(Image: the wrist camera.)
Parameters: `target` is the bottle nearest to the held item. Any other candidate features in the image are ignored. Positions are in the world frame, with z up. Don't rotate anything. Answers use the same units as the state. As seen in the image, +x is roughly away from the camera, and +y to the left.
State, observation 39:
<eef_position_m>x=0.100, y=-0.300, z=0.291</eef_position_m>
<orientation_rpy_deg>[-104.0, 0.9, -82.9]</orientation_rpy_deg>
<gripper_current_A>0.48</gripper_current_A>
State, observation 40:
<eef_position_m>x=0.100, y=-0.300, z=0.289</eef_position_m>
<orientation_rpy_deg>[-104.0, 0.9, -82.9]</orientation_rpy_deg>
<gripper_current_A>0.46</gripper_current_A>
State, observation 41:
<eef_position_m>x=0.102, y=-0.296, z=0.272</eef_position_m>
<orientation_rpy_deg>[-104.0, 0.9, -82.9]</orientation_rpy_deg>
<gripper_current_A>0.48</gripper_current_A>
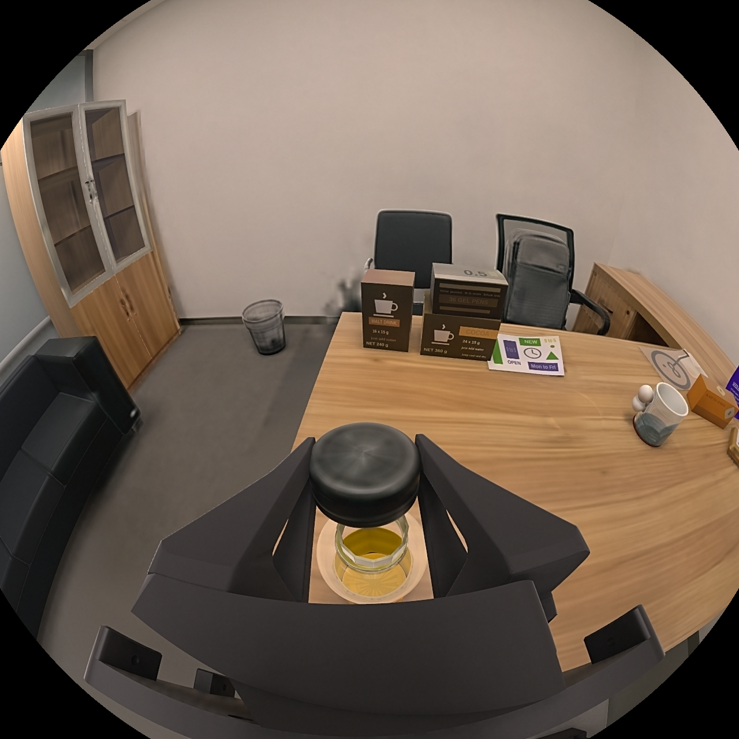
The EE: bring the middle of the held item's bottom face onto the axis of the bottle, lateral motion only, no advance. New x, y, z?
x=0.097, y=-0.299, z=0.272

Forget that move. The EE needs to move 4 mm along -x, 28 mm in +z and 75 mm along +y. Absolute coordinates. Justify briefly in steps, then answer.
Now at x=0.102, y=-0.296, z=0.272
Move by x=-0.004, y=0.075, z=0.028
x: 0.102 - 0.004 = 0.098
y: -0.296 + 0.075 = -0.221
z: 0.272 + 0.028 = 0.300
Final answer: x=0.098, y=-0.221, z=0.300

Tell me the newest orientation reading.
[-104.0, 0.9, -82.9]
